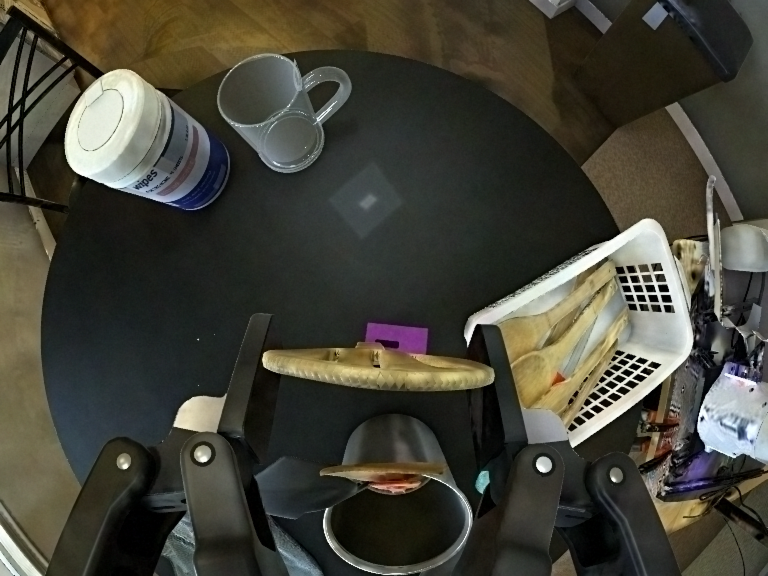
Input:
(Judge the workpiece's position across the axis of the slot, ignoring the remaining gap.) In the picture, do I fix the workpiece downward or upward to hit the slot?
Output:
Fix it upward in the picture.
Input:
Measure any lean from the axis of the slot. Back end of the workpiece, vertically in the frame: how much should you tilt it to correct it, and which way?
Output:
16°, up
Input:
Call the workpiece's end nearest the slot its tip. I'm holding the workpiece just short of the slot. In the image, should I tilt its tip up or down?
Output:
Down
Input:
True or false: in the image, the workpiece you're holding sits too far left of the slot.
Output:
True
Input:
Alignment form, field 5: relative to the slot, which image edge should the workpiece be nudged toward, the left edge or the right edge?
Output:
Right edge
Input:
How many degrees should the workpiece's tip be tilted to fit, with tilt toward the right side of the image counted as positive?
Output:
5°
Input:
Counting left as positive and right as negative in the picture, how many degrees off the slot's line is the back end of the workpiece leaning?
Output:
-5°
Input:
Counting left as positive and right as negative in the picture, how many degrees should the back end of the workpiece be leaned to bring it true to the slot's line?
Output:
5°
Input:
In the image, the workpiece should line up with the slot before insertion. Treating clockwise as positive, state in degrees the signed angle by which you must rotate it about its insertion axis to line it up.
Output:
+5°
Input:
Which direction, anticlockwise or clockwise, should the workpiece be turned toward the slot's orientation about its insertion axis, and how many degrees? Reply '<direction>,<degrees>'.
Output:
clockwise,5
